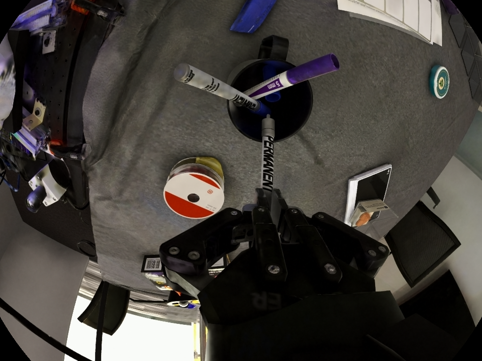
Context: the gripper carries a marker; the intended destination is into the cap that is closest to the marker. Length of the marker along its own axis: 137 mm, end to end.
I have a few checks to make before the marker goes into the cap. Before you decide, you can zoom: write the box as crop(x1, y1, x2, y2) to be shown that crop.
crop(230, 60, 330, 160)
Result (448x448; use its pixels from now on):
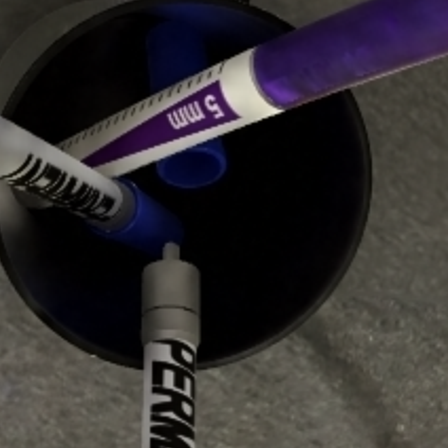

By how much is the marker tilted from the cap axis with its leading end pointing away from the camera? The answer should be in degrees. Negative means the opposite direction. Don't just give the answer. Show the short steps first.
Leading end at (171, 243)
30 mm back along its center line: (170, 363)
If it were straight, that would be at (181, 361)
The difference has a component of 1.4 px further from the camera
At about 1.87 px/mm, that's 1.4 / 1.87 = 0.7 mm
Its back end leans asin(0.7 / 30) = 1° that way, so its leading end points nearer to the camera
Answer: -1

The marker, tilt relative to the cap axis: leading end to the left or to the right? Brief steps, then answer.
Leading end at (171, 243)
30 mm back along its center line: (170, 363)
If it were straight, that would be at (181, 361)
The difference has a component of 12.1 px to the left
At about 4.62 px/mm, that's 12.1 / 4.62 = 2.6 mm
Its back end leans asin(2.6 / 30) = 5° that way, so its leading end points to the right
Answer: Right

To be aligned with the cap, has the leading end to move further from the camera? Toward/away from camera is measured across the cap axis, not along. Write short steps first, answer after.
Leading end at (171, 243), cap at (192, 168)
Gap along the axis ≈ 22.1 mm
Pushed straight in, it lands at (163, 167)
Its miss has a component of 3.5 px nearer to the camera
Scale that way ≈ 2.41 px/mm
Offset = 3.5 / 2.41 = 1.5 mm
Answer: Yes
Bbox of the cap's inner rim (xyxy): [162, 150, 221, 185]
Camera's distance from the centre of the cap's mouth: 21.4 cm
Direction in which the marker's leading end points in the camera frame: [0.06, -0.98, 0.17]
